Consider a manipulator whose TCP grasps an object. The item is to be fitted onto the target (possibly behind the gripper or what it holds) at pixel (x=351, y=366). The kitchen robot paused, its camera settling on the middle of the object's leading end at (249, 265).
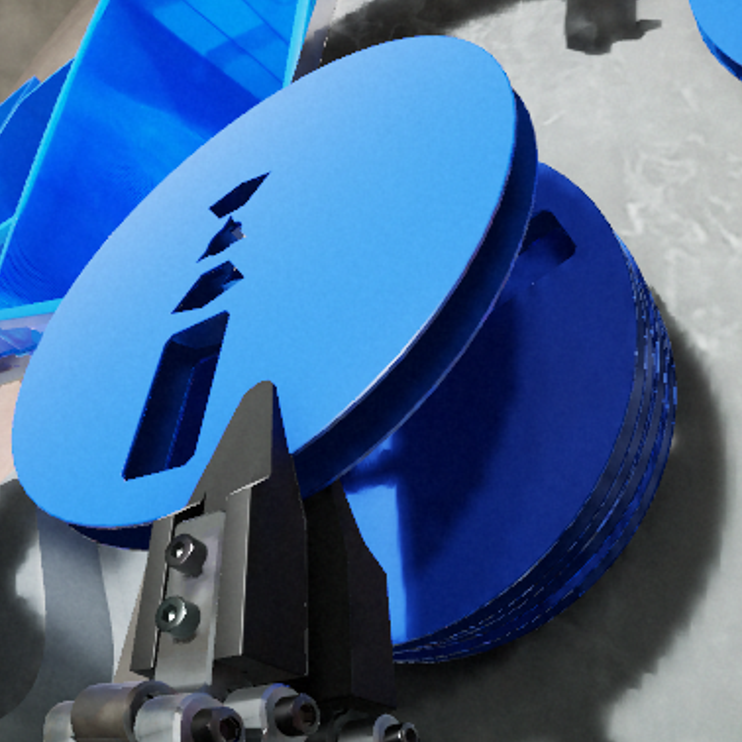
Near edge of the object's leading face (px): (432, 394)
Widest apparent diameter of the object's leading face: 621 px
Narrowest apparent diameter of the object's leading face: 313 px
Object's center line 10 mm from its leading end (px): (227, 242)
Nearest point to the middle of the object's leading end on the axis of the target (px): (259, 294)
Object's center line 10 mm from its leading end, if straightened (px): (227, 245)
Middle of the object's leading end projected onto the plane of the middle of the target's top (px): (337, 337)
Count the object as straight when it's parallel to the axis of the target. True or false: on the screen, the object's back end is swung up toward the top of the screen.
True
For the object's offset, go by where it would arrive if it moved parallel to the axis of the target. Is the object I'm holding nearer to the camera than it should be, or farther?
It's farther than it should be.
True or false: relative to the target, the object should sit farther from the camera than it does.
False
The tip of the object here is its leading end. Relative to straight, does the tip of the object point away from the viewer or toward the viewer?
toward
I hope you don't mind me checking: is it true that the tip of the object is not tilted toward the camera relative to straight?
No
